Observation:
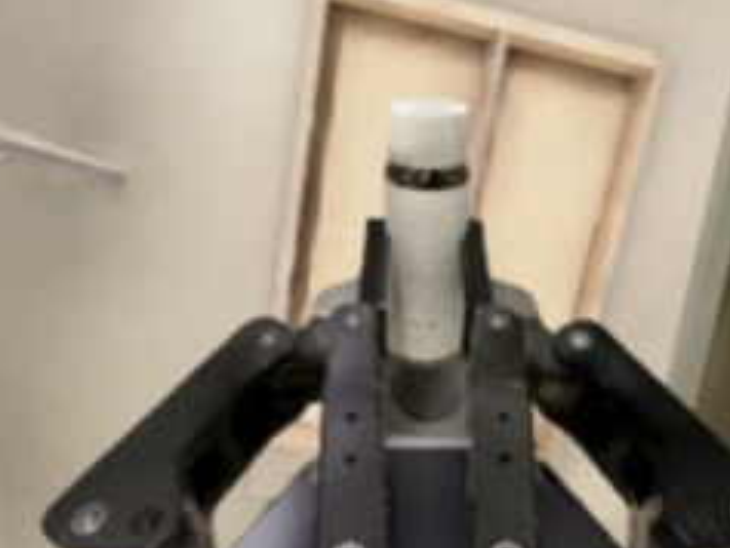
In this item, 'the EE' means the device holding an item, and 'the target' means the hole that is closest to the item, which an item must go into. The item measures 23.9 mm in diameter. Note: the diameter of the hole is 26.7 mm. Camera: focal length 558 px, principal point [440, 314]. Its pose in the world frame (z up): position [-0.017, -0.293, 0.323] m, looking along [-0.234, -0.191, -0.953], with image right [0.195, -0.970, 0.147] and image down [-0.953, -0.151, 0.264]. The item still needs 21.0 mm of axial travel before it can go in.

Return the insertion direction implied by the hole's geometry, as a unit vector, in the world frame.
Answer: [-0.85, 0.00, -0.53]

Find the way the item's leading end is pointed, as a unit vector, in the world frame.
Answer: [-0.93, -0.20, -0.30]

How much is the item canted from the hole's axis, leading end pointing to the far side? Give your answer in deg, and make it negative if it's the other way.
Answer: -10

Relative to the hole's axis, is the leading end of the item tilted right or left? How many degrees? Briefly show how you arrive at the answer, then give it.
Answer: Leading end at [423, 347]
50 mm back along its center line: [426, 206]
If it were straight, that would be at [464, 232]
The difference has a component of 46.7 px left
At about 3.59 px/mm, that's 46.7 / 3.59 = 13.0 mm
Its back end leans asin(13.0 / 50) = 15° that way, so its leading end points right
So: 15 degrees right

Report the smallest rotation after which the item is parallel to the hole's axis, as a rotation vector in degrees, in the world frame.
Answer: [6, -14, -10]

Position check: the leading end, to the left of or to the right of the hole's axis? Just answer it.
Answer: Left
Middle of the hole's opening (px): [426, 390]
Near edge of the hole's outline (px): [416, 420]
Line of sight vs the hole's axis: 37 degrees
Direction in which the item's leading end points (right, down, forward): [-0.03, 0.84, 0.54]
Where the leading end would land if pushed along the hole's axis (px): [410, 384]
